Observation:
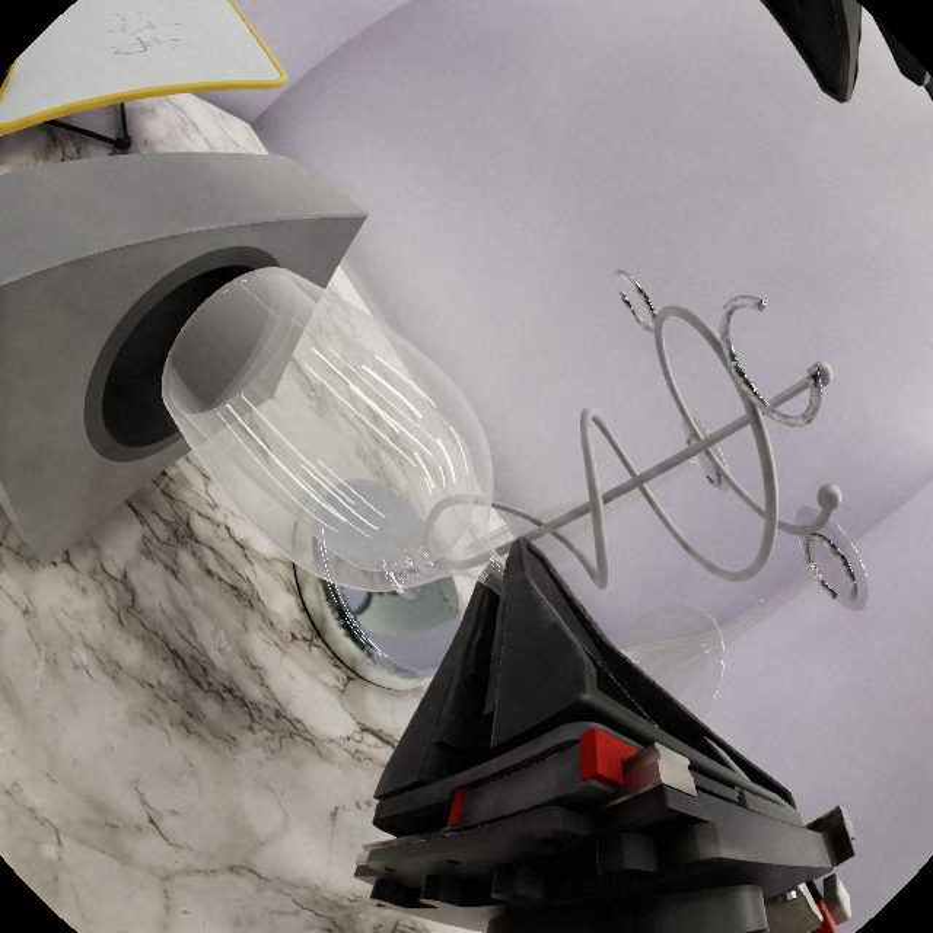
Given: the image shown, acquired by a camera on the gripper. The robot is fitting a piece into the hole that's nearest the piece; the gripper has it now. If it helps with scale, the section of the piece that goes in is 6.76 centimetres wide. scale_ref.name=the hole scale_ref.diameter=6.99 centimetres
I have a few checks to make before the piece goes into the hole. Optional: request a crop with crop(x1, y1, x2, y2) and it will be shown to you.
crop(100, 130, 640, 670)
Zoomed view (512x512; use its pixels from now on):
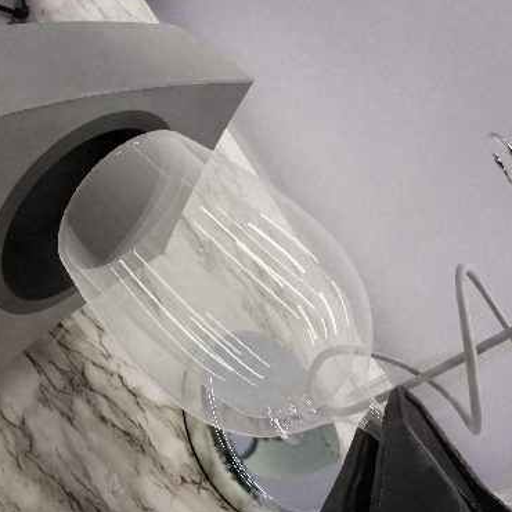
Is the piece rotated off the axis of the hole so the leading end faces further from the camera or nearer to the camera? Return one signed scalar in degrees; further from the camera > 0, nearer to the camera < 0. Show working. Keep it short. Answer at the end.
If it were straight, the piece would be seen about 63° from end-on
It's seen about 59° from end-on
Its rear end leans 63 - 59 = 4° nearer to the camera, so its leading end points further from the camera
So: 4
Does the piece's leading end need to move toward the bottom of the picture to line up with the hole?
yes
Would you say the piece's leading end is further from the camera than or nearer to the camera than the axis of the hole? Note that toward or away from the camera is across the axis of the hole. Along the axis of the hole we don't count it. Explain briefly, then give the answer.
Leading end at (127, 204), hole at (86, 219)
Gap along the axis ≈ 7.0 mm
Pushed straight in, it lands at (115, 193)
Its miss has a component of 3.6 px further from the camera
Scale that way ≈ 1.4 px/mm
Offset = 3.6 / 1.4 = 2.6 mm
So: further
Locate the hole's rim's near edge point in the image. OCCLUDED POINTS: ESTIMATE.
(38, 179)
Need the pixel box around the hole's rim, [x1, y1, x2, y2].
[1, 128, 161, 300]
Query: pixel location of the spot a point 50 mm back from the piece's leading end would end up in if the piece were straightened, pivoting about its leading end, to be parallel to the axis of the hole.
(233, 300)
